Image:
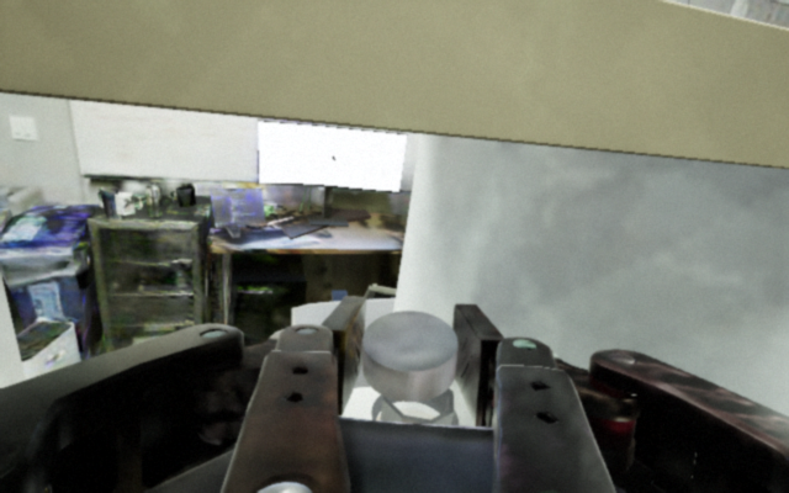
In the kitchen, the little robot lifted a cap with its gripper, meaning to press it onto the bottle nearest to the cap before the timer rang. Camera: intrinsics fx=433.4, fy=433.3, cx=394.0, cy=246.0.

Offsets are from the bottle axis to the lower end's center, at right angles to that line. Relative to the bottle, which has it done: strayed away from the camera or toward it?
away
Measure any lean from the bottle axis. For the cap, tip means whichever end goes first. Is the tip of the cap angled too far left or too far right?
Too far right
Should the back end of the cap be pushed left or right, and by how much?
Right, 6°
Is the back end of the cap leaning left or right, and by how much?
Left, 6°
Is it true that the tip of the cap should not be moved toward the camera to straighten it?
No
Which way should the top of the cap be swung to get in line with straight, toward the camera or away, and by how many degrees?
Away from the camera, 6°
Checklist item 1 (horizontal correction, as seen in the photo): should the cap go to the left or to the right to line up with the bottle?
Right
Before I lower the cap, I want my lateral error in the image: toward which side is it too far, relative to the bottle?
The left.
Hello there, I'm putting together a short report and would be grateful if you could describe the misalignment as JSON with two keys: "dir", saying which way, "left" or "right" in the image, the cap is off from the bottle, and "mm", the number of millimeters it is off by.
{"dir": "left", "mm": 4.4}
